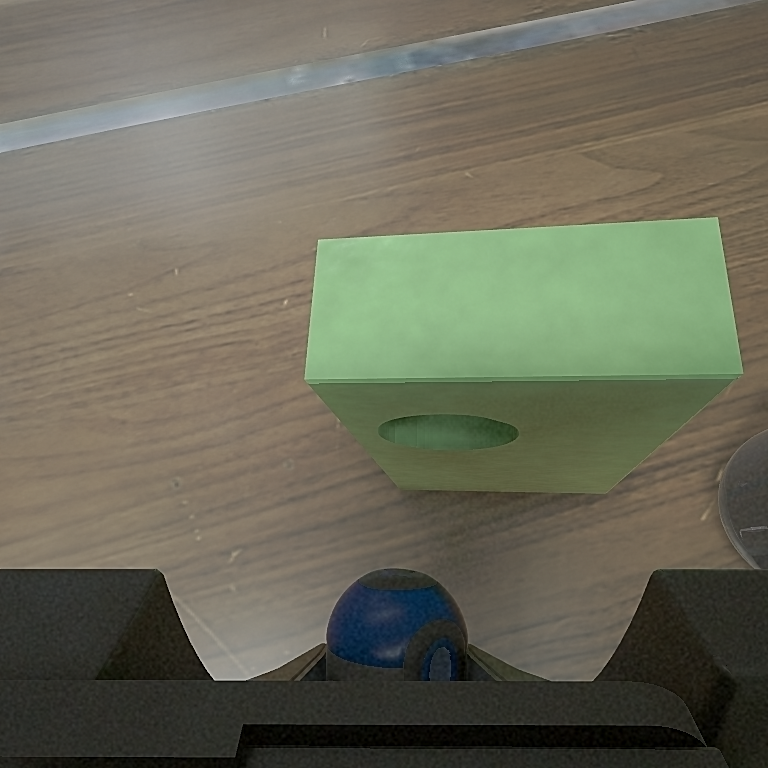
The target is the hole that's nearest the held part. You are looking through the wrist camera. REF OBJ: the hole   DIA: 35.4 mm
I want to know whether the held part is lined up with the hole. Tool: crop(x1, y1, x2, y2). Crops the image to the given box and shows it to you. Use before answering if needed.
crop(250, 270, 670, 690)
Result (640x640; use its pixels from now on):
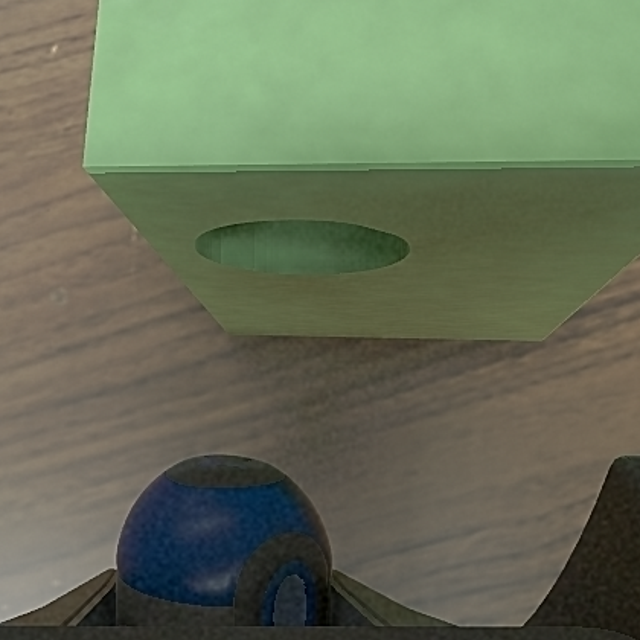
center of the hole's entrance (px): (300, 250)
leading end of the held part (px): (226, 460)
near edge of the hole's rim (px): (305, 219)
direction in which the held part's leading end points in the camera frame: [0.03, -1.00, 0.09]
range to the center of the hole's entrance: 15.0 cm
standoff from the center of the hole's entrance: 34 mm
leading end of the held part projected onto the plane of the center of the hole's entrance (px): (234, 253)
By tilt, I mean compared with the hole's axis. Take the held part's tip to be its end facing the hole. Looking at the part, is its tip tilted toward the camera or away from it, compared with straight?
toward
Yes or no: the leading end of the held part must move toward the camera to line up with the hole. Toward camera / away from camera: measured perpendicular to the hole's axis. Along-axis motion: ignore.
yes
